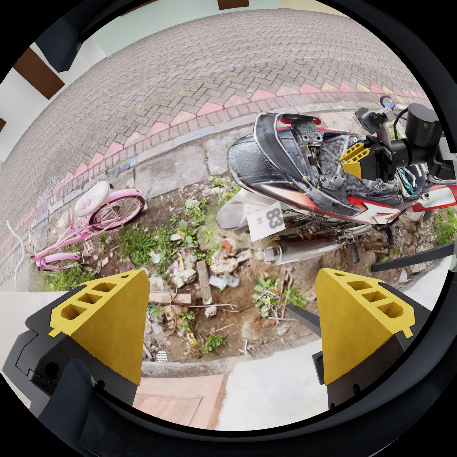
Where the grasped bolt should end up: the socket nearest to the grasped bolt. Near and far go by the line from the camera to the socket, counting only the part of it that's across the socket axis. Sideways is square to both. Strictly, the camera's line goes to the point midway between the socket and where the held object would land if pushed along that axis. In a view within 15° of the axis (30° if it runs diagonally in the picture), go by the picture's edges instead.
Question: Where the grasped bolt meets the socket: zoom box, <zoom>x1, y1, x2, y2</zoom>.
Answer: <zoom>290, 140, 390, 240</zoom>
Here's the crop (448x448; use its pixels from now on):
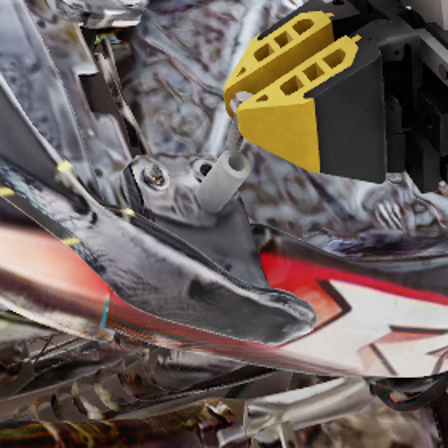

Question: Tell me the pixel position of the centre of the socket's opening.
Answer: [236, 163]

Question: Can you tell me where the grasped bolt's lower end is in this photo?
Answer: [232, 147]

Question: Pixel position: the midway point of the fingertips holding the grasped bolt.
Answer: [230, 109]

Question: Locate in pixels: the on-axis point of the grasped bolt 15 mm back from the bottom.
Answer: [240, 120]

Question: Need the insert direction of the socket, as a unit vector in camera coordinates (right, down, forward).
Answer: [0.11, 0.29, 0.95]

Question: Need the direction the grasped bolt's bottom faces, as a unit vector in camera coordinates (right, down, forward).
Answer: [0.12, 0.61, 0.78]

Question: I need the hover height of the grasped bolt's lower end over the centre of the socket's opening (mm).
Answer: 1.9

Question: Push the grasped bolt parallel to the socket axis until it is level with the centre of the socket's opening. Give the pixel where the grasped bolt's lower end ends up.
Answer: [230, 150]

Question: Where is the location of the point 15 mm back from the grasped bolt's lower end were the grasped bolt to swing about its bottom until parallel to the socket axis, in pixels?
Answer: [245, 129]

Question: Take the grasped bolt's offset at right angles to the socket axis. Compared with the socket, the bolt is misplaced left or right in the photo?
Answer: Left

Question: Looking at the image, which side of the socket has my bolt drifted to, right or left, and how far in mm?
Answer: Left, 5.5 mm

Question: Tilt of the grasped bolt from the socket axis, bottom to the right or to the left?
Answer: right

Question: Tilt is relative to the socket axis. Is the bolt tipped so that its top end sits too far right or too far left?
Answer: left

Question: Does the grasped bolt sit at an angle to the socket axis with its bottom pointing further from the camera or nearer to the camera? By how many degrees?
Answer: 14° nearer

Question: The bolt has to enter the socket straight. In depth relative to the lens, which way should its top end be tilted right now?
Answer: Toward the lens

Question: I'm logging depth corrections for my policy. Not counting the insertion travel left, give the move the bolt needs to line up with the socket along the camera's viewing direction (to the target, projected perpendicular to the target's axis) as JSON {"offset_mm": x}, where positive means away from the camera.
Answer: {"offset_mm": -4.4}

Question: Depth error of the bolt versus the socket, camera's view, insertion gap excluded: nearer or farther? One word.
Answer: farther

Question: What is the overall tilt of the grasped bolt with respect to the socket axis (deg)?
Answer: 21
